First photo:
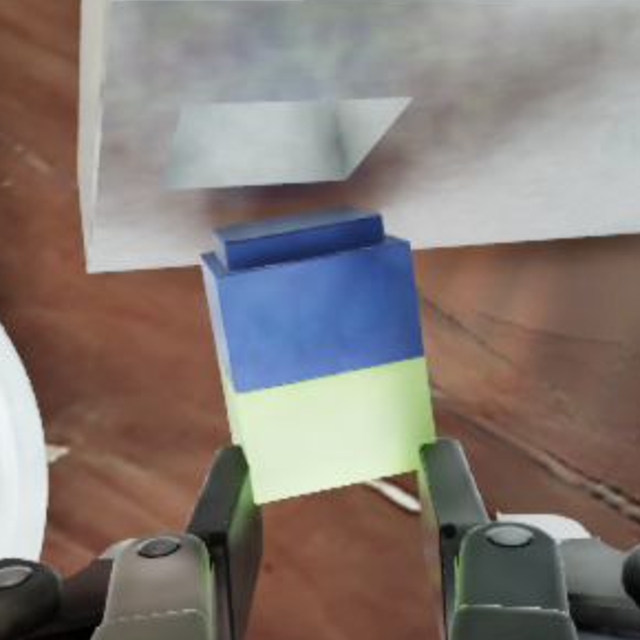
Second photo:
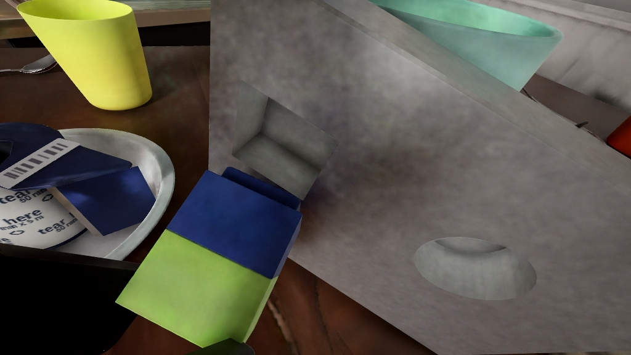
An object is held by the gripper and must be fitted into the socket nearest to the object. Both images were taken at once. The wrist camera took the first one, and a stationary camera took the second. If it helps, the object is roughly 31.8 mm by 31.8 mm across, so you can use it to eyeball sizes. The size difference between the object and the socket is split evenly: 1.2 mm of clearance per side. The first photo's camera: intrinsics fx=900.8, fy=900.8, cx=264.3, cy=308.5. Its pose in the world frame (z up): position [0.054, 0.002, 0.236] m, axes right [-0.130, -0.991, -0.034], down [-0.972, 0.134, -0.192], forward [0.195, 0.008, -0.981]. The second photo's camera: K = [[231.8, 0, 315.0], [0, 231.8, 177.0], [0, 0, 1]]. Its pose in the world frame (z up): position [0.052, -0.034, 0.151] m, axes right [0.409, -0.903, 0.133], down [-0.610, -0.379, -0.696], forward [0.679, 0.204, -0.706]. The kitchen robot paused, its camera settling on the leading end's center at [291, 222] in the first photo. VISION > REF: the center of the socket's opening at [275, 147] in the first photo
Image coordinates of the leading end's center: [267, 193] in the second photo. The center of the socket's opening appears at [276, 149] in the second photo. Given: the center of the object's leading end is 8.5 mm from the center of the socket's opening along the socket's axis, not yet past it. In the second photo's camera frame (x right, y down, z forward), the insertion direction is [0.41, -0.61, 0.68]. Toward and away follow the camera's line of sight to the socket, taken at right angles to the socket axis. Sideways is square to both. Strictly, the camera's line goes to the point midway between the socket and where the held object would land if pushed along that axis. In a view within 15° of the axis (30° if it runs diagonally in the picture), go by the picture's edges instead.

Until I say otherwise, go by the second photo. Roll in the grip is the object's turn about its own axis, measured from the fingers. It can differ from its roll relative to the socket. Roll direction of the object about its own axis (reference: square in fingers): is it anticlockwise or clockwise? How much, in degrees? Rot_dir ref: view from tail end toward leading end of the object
14 deg clockwise

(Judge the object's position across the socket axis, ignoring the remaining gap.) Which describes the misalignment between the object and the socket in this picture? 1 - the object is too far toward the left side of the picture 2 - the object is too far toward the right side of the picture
2

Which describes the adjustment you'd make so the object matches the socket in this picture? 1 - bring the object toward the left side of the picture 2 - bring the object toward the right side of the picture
1

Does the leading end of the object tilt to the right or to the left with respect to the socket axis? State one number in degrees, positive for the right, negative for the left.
-12

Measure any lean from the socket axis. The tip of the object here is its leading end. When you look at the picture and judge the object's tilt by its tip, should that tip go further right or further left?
The tip should go further right.

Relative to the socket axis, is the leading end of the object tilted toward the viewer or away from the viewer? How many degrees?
19 deg toward

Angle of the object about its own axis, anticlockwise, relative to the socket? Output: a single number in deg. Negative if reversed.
7

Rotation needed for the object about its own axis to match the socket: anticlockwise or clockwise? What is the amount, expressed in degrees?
7 deg clockwise

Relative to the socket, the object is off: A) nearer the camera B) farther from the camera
B

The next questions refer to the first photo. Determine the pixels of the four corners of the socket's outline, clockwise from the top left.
[183, 104], [413, 97], [345, 180], [159, 190]

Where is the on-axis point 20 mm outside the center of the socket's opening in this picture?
[292, 267]

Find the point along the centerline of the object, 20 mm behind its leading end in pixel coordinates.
[309, 332]

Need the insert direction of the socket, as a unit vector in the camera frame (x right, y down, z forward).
[-0.13, -0.97, 0.19]

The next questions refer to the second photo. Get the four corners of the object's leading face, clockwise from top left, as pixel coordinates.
[224, 163], [301, 198], [299, 215], [242, 189]

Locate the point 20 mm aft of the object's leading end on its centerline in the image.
[238, 245]

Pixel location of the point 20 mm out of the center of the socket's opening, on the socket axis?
[240, 185]

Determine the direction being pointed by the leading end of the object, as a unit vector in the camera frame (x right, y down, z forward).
[0.40, -0.84, 0.36]

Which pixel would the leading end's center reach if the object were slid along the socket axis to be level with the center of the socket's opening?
[279, 178]

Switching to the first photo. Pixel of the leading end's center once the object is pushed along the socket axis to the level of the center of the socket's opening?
[285, 176]

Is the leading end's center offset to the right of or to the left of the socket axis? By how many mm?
0.9 mm right

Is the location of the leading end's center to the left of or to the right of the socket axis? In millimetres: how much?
0.9 mm right
